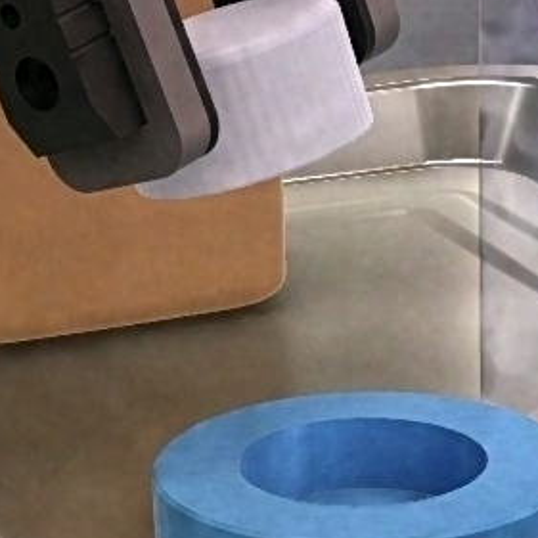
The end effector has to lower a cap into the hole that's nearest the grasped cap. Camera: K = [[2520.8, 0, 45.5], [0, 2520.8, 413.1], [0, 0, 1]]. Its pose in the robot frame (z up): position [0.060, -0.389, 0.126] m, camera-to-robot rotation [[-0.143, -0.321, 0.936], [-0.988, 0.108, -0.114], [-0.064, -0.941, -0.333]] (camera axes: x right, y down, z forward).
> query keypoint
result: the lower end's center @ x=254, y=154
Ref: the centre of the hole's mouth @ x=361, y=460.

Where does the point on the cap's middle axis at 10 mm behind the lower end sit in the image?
x=230, y=75

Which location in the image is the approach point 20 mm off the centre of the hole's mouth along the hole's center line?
x=358, y=303

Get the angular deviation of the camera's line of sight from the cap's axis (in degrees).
77°

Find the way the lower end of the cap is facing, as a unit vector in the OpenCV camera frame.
[0.30, 0.91, 0.29]

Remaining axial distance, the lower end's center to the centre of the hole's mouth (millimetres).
37.7 mm

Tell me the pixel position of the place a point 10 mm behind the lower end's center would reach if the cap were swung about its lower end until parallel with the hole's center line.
x=251, y=72

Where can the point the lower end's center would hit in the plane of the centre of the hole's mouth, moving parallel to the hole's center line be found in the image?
x=265, y=450

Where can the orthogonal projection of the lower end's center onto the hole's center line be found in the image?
x=354, y=159

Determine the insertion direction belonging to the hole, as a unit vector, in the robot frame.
[0.00, 0.00, -1.00]

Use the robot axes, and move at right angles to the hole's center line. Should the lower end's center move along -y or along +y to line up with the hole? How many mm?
-y, 10.5 mm

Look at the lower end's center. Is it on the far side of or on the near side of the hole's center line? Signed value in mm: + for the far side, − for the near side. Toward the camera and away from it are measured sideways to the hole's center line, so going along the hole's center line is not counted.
4.2

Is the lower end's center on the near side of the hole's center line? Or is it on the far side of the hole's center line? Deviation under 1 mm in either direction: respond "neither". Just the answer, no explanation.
far side

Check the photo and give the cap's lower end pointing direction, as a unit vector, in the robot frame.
[-0.06, -0.24, -0.97]

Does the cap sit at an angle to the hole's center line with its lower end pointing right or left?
right

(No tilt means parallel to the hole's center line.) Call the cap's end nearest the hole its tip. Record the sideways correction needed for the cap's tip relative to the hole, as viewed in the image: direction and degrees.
Left, 14°
